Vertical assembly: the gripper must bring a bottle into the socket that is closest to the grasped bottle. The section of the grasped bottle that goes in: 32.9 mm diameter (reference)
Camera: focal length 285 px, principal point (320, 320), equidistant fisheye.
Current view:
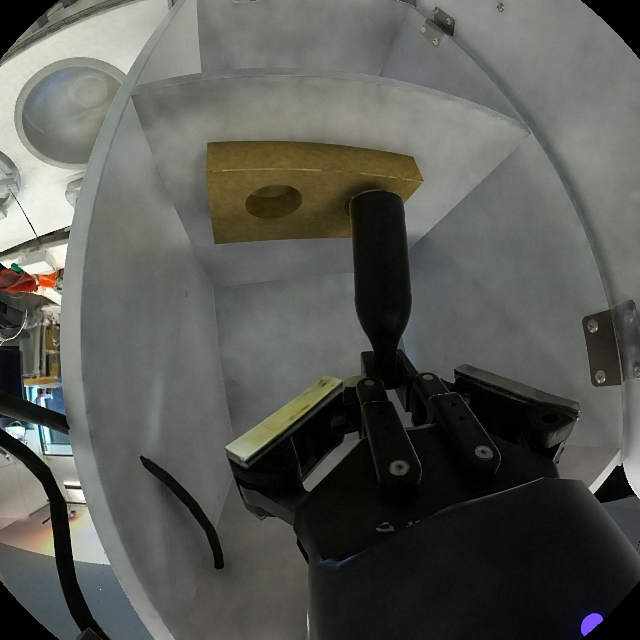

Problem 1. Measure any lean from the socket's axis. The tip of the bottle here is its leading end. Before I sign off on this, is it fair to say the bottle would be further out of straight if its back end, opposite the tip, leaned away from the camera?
Yes
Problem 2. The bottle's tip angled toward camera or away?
toward
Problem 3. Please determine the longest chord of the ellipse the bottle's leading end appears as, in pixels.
53 px
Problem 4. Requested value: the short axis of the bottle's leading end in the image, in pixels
21 px
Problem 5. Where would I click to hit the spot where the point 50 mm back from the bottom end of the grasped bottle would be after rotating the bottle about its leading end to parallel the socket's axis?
(397, 279)
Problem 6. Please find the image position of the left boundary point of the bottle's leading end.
(349, 203)
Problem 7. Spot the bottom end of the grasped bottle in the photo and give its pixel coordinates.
(375, 200)
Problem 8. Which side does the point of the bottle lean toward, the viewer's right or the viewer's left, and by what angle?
The viewer's right, 10°
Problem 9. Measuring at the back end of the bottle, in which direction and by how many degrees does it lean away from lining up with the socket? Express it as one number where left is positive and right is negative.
+10°
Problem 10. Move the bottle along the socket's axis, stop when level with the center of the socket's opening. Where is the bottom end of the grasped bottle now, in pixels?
(371, 187)
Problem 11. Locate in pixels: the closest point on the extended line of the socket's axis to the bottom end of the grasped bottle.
(372, 217)
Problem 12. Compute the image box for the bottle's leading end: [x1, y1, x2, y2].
[349, 189, 402, 210]
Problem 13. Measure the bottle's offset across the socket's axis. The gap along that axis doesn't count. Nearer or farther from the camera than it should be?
nearer
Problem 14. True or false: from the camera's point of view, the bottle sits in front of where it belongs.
True
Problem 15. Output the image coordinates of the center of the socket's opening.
(368, 204)
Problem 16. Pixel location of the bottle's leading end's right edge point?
(402, 198)
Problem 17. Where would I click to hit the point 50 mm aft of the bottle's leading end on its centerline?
(382, 284)
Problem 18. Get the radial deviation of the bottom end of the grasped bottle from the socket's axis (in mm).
20 mm
